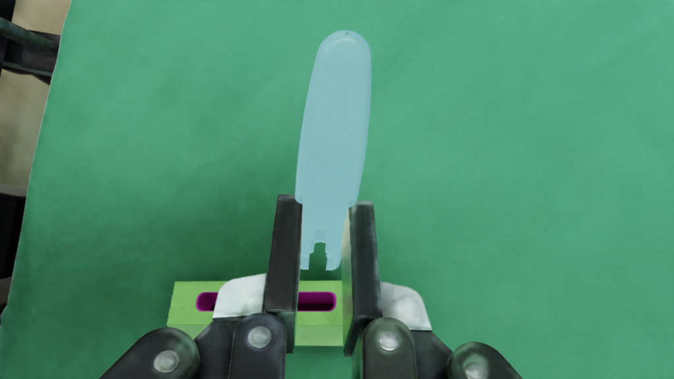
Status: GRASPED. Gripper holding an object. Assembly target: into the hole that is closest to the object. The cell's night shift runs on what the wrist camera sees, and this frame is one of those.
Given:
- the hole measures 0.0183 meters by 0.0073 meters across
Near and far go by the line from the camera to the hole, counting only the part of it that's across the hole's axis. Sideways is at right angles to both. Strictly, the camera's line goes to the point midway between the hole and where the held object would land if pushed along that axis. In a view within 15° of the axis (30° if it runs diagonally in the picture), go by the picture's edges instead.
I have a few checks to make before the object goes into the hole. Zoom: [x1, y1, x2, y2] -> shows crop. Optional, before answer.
[180, 160, 380, 360]
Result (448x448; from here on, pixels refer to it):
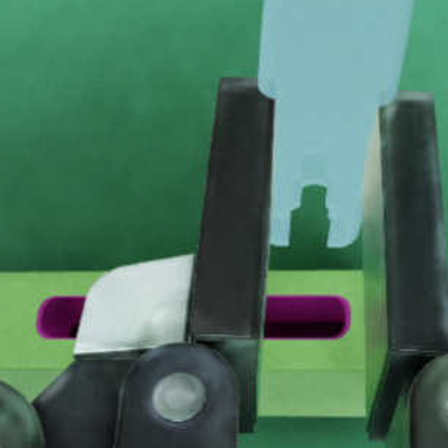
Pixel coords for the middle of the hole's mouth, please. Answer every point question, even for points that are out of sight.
(294, 317)
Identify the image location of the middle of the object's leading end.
(308, 229)
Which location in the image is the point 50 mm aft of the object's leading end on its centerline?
(326, 94)
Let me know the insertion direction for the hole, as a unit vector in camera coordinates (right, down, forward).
[0.10, 0.49, 0.87]
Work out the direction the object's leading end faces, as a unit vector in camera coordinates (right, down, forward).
[-0.08, 0.47, 0.88]
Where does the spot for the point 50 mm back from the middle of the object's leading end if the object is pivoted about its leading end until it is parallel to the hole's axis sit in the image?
(253, 84)
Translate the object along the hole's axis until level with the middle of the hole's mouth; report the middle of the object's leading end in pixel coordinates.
(323, 269)
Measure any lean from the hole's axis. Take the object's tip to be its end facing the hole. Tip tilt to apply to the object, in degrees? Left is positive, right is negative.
-9°
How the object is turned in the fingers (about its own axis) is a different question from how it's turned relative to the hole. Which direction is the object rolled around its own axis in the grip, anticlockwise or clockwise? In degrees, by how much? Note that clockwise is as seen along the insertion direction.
anticlockwise, 1 degree
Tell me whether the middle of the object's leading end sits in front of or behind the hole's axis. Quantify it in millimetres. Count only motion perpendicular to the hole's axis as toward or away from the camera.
behind, 5.8 mm
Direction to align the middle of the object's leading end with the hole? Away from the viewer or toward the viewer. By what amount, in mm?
toward, 5.8 mm
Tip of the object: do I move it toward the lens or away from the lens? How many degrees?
Toward the lens, 6°
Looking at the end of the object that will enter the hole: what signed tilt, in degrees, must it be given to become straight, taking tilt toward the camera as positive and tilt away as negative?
6°
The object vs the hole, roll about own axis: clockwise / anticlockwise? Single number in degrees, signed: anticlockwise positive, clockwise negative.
1
